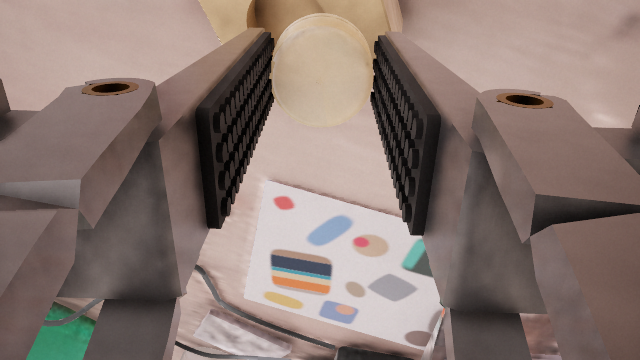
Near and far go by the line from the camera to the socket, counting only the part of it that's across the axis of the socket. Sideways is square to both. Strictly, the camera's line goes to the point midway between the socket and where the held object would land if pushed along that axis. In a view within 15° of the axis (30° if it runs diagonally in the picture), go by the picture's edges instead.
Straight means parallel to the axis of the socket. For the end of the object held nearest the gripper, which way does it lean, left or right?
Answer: right
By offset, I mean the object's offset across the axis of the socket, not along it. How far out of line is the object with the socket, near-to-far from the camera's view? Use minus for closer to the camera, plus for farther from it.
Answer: -10.6 mm
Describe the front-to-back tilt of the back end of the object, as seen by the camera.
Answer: Leaning toward the camera
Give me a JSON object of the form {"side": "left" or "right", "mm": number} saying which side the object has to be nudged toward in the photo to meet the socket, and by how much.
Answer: {"side": "left", "mm": 15.3}
